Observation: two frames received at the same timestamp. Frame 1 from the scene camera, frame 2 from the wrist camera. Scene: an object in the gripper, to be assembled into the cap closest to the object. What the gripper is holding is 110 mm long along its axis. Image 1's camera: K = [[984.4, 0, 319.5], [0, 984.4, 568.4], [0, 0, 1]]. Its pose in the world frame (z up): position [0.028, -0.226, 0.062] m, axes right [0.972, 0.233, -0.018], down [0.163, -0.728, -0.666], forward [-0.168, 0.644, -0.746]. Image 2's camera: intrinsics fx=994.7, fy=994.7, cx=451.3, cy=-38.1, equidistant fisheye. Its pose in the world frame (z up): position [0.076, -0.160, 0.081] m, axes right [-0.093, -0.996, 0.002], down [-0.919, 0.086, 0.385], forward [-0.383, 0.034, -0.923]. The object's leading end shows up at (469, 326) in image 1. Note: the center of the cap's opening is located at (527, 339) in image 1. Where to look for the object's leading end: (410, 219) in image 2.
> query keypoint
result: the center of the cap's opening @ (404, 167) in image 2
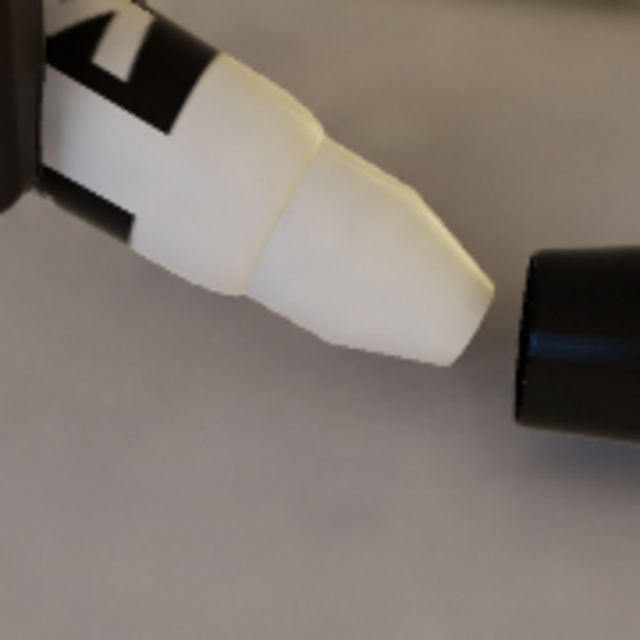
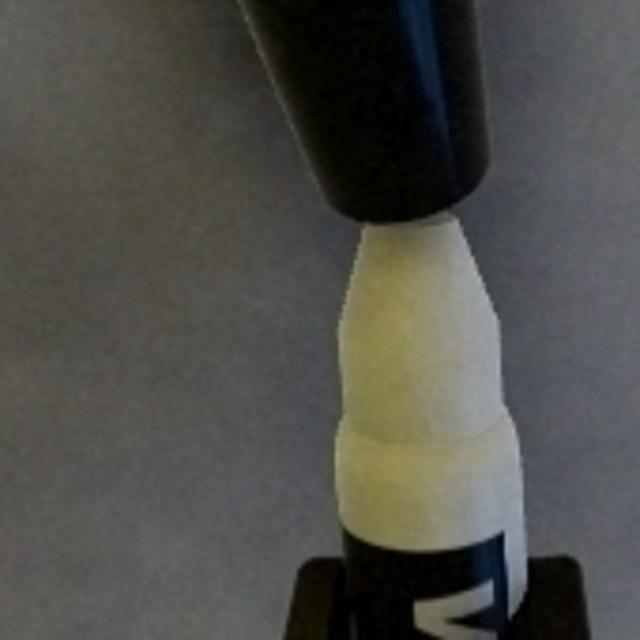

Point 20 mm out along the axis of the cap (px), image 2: (448, 329)
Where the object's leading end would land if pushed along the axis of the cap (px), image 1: (528, 329)
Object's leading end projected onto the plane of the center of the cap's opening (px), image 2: (398, 173)

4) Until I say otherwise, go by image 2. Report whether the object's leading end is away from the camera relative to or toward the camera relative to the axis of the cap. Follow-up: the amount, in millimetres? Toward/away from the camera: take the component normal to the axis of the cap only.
0.6 mm toward
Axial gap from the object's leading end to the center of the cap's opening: 5.1 mm
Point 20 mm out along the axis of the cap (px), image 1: (302, 327)

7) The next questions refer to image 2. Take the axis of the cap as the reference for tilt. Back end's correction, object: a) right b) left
a

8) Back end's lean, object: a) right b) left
b

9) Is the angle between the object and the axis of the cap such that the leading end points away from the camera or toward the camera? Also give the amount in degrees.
26° away
